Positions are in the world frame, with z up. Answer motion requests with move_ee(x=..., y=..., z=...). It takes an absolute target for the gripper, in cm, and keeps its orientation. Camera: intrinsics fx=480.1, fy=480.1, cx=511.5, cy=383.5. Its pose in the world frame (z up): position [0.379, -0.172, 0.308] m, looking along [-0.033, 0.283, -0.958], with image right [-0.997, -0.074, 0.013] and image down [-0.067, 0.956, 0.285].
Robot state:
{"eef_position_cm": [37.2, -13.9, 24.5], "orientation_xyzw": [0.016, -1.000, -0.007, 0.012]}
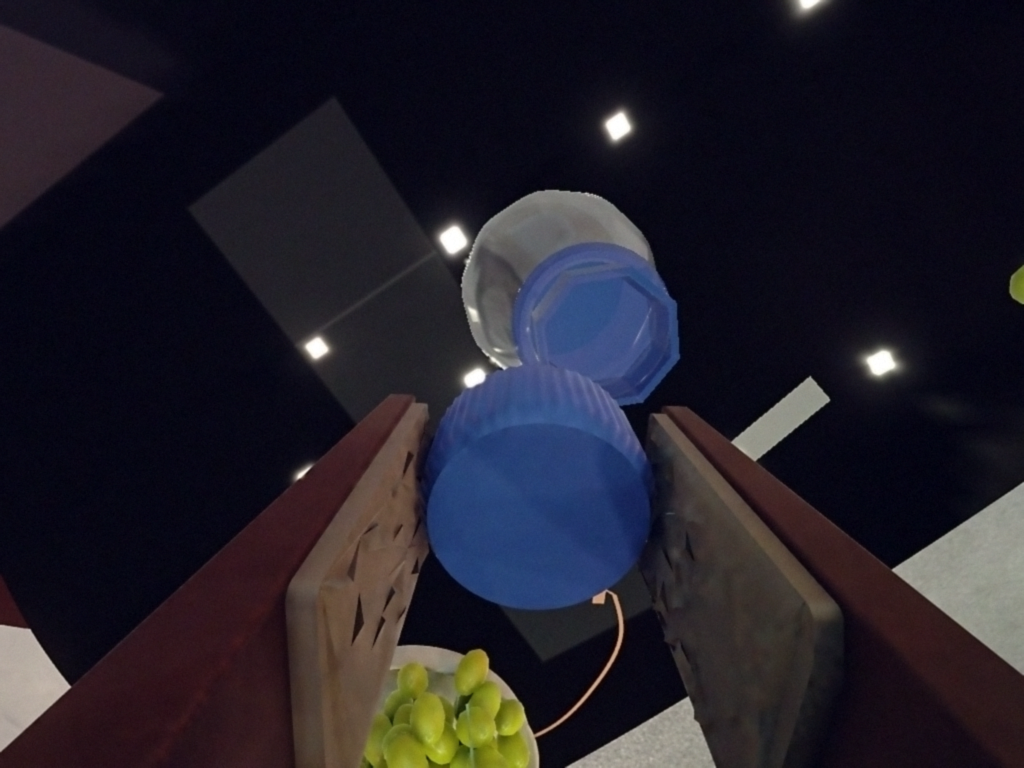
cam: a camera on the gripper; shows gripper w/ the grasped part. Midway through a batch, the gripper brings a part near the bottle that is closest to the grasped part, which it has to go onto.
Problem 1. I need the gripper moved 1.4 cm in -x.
move_ee(x=35.8, y=-13.9, z=24.5)
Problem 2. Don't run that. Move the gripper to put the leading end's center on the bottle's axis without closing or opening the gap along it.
move_ee(x=36.0, y=-15.6, z=24.5)
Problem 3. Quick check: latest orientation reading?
[0.016, -1.000, -0.007, 0.012]
